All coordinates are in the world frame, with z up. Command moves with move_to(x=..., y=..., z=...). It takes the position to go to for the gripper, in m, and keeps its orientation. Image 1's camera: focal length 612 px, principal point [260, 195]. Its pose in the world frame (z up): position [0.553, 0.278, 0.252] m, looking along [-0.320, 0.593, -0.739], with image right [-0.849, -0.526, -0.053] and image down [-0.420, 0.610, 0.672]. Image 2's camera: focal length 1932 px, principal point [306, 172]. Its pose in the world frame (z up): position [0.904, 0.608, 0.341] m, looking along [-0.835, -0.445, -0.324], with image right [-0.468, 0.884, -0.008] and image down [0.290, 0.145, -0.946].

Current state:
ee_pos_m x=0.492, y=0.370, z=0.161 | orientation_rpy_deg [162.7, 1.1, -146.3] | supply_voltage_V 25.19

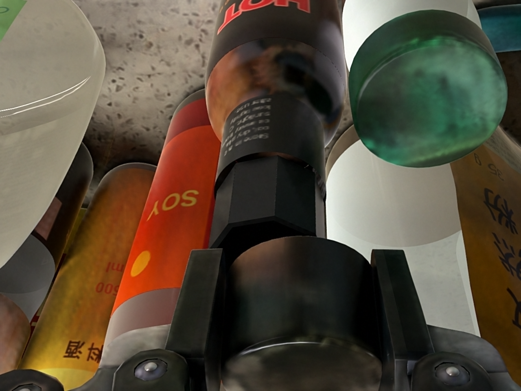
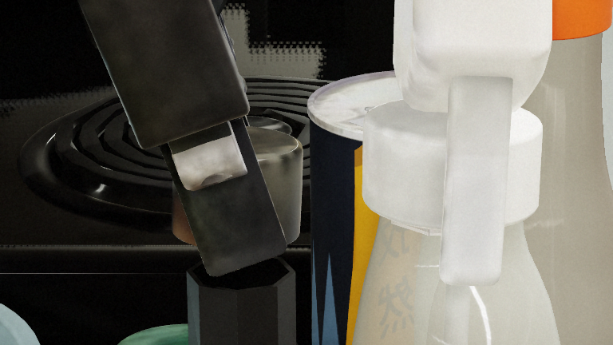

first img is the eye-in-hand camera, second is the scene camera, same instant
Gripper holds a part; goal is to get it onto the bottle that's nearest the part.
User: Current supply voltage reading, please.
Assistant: 25.19 V

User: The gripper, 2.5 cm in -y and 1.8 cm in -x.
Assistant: move_to(x=0.474, y=0.345, z=0.161)

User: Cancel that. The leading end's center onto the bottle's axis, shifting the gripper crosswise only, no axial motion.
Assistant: move_to(x=0.498, y=0.375, z=0.161)
